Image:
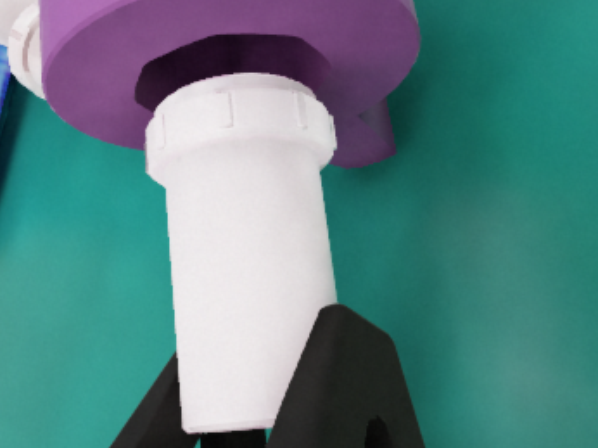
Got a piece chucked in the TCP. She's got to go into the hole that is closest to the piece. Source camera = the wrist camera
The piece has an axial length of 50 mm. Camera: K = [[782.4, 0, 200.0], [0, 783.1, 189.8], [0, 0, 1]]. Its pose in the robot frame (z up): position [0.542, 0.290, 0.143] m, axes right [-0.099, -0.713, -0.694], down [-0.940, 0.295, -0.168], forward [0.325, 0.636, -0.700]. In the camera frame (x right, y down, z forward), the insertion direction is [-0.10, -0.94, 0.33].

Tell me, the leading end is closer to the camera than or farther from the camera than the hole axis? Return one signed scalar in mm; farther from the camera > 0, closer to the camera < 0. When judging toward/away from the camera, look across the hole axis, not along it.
5.1

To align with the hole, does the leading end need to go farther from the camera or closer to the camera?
closer

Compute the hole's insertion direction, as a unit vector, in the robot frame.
[1.00, 0.00, 0.00]

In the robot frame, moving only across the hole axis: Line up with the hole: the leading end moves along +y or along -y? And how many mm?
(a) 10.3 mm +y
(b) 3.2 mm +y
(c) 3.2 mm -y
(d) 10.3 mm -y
c

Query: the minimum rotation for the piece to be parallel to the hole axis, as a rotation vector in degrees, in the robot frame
[0, 0, 1]

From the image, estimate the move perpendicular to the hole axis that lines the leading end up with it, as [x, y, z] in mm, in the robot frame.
[0.0, -3.2, 4.0]

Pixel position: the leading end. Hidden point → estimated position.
(234, 108)

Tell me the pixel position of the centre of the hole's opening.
(231, 83)

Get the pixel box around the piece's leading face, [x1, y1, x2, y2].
[154, 71, 315, 138]

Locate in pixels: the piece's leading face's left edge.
(154, 117)

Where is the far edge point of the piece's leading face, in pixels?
(238, 137)

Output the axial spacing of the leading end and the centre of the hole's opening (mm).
1.9 mm

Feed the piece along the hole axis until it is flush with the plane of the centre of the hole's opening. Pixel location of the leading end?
(233, 97)
